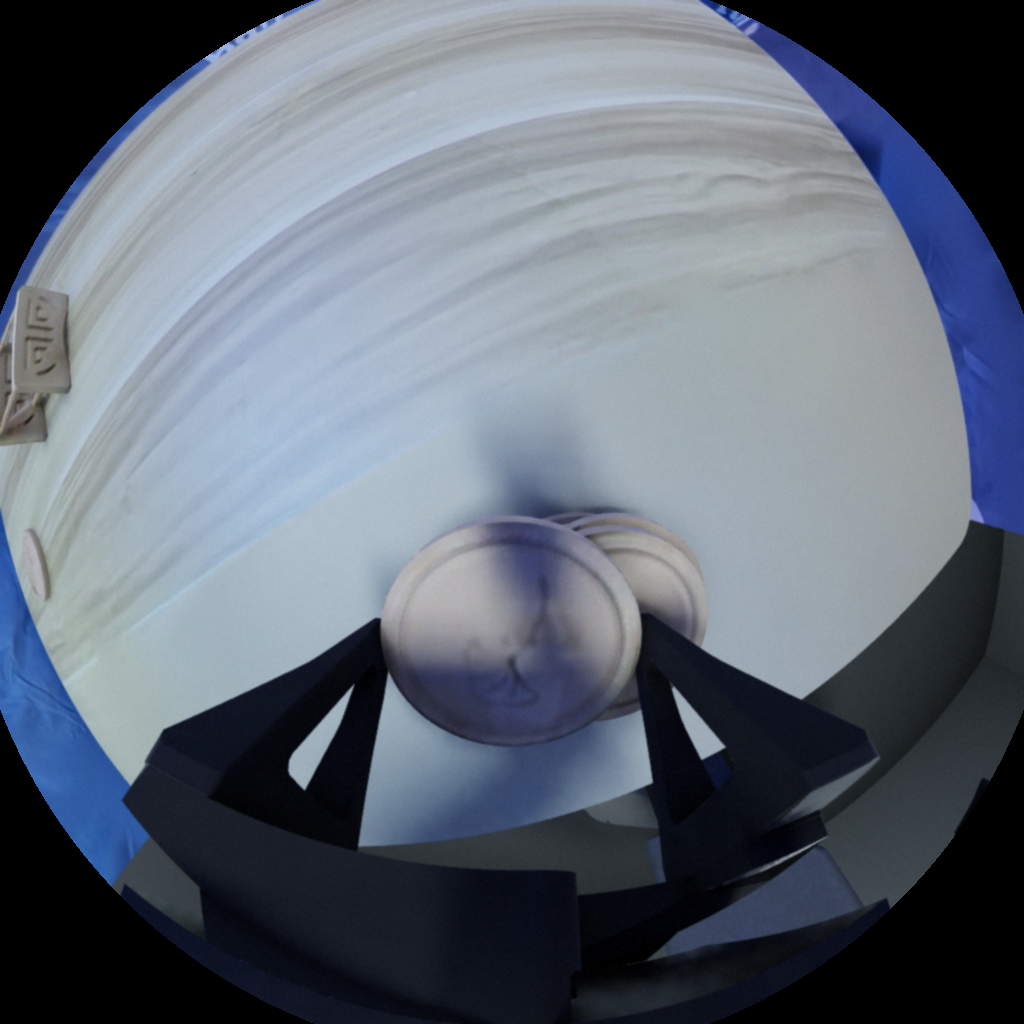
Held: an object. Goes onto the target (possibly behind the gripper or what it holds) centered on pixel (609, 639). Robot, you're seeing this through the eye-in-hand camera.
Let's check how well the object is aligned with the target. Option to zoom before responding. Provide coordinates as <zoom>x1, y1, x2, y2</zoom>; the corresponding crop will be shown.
<zoom>140, 380, 750, 990</zoom>
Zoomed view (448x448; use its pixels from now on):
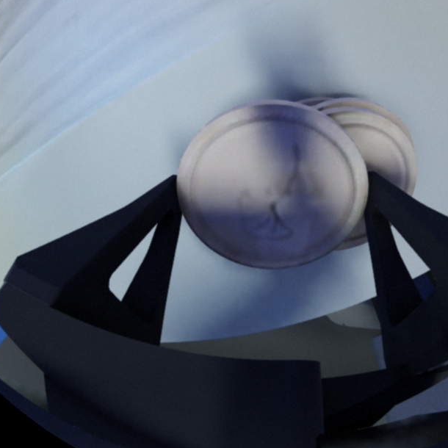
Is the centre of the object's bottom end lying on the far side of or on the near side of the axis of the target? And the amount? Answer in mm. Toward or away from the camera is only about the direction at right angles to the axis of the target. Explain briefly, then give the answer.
Leading end at [272, 190], target at [344, 190]
Gap along the axis ≈ 10.8 mm
Pushed straight on, it lands at [272, 179]
Its miss has a component of 29.0 px to the near side
Scale that way ≈ 1.84 px/mm
Offset = 29.0 / 1.84 = 15.8 mm
So: near side, 15.8 mm
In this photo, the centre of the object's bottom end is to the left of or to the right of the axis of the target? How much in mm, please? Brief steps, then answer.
Leading end at [272, 190], target at [344, 190]
Gap along the axis ≈ 10.8 mm
Pushed straight on, it lands at [272, 179]
Its miss has a component of 67.7 px left
Scale that way ≈ 2.14 px/mm
Offset = 67.7 / 2.14 = 31.6 mm
So: left, 31.6 mm
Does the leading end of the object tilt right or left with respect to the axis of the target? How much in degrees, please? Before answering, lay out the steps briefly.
Leading end at [272, 190]
10 mm back along its center line: [271, 202]
If it were straight, that would be at [272, 202]
The difference has a component of 0.3 px left
At about 2.53 px/mm, that's 0.3 / 2.53 = 0.1 mm
Its back end leans asin(0.1 / 10) = 1° that way, so its leading end points right
So: right, 1°
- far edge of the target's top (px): [355, 248]
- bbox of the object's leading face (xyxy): [182, 99, 363, 258]
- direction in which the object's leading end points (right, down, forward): [0.01, -0.17, 0.99]
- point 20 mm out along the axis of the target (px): [355, 212]
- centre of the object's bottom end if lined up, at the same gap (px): [350, 201]
